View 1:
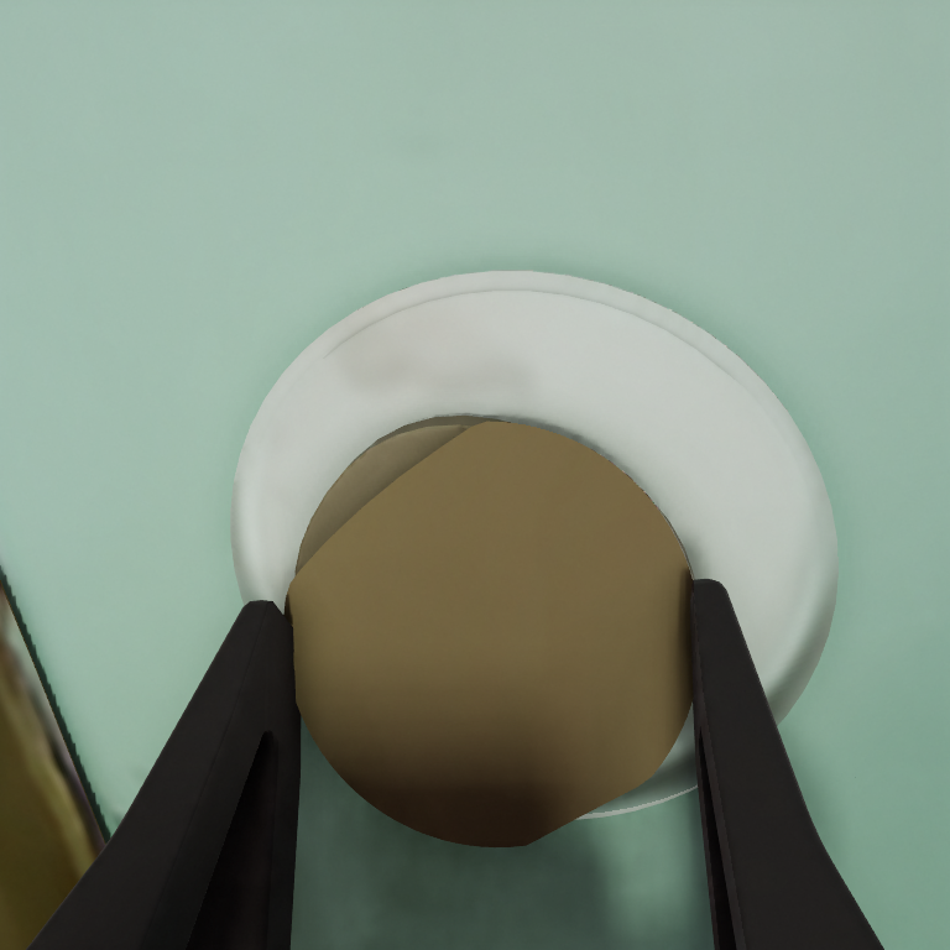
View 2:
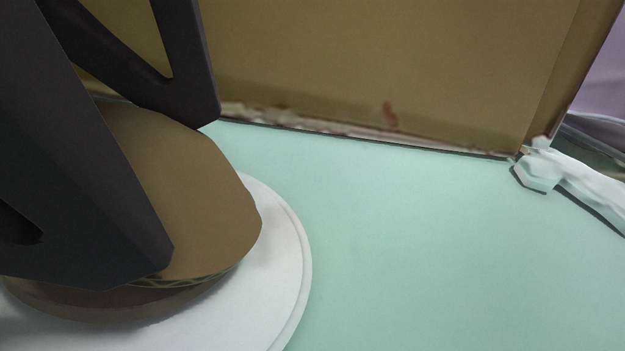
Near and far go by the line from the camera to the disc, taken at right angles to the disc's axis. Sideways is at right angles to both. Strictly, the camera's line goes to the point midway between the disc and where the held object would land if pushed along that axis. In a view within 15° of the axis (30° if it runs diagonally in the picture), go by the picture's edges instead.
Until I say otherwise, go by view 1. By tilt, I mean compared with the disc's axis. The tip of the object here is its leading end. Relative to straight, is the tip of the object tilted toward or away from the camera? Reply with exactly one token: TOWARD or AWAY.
AWAY
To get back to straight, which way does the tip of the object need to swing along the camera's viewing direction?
Toward the camera
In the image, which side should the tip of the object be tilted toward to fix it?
Left
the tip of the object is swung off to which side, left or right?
right
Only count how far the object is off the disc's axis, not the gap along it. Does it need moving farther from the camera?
Yes.
